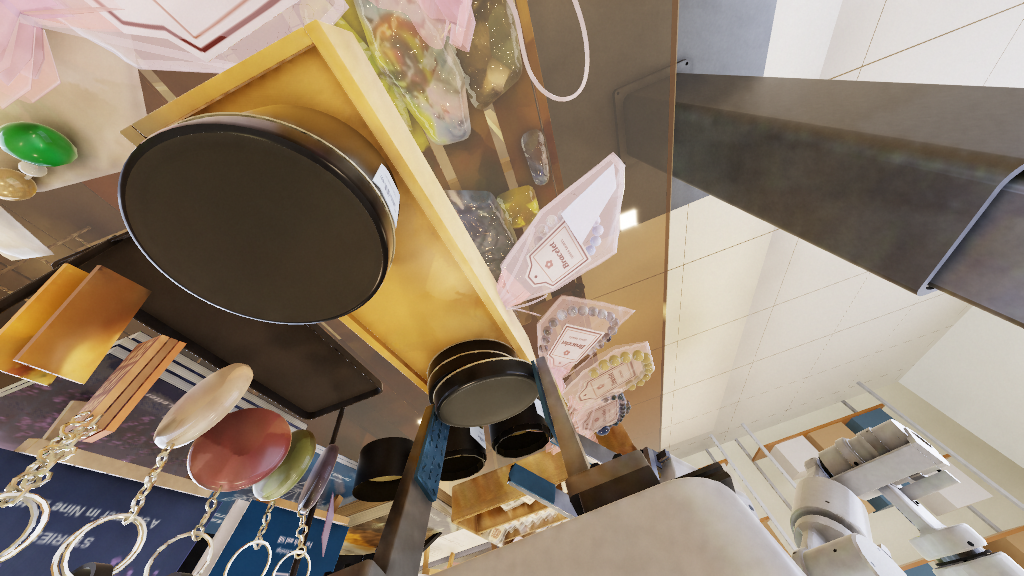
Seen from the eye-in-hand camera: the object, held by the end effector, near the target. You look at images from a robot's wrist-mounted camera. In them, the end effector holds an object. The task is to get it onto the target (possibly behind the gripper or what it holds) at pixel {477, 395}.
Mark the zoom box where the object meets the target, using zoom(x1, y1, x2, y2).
zoom(340, 240, 580, 480)
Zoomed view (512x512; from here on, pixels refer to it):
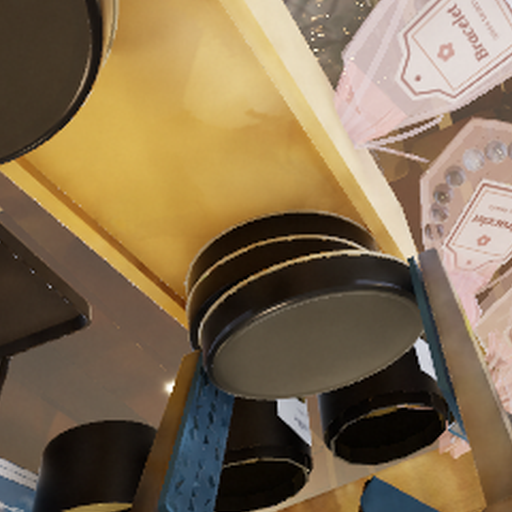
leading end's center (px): (314, 316)
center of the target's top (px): (294, 330)
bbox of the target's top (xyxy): [189, 264, 392, 386]
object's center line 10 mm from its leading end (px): (321, 348)
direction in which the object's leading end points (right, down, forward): [-0.26, -0.68, 0.69]
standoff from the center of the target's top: 7 mm
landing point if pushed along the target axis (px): (311, 296)
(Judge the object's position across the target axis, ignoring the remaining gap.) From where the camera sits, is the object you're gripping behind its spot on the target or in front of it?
In front
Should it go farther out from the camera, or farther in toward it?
Farther out from the camera, 16 mm.
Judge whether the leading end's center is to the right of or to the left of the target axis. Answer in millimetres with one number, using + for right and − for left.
7
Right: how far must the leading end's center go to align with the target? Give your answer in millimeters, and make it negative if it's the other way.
-7
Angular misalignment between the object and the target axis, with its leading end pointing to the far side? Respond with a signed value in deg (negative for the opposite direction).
-7.0
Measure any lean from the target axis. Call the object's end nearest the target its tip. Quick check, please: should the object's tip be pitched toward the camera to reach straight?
No
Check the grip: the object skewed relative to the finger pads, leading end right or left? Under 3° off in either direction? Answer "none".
none
